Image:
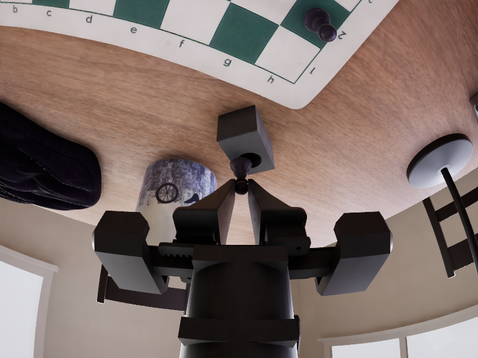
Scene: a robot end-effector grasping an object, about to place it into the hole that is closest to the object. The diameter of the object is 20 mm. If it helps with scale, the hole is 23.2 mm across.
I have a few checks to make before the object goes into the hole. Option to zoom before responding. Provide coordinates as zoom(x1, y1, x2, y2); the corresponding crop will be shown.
zoom(190, 120, 290, 220)
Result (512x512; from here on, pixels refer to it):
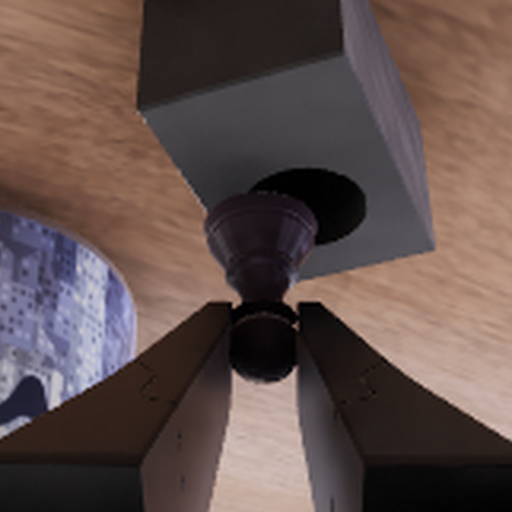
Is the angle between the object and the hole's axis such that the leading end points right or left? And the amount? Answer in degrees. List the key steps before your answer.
Leading end at (260, 226)
30 mm back along its center line: (264, 370)
If it were straight, that would be at (262, 371)
The difference has a component of 1.6 px right
At about 6.12 px/mm, that's 1.6 / 6.12 = 0.3 mm
Its rear end leans asin(0.3 / 30) = 1° that way, so its leading end points left
Answer: left, 1 deg
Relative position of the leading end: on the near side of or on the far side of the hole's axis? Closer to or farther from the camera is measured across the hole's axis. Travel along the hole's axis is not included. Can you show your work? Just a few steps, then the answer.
Leading end at (260, 226), hole at (304, 209)
Gap along the axis ≈ 7.1 mm
Pushed straight in, it lands at (259, 195)
Its miss has a component of 15.1 px to the near side
Scale that way ≈ 3.45 px/mm
Offset = 15.1 / 3.45 = 4.4 mm
Answer: near side
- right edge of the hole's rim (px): (367, 207)
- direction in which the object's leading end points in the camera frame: [-0.02, -0.82, 0.57]
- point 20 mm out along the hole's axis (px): (308, 298)
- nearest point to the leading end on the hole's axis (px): (306, 240)
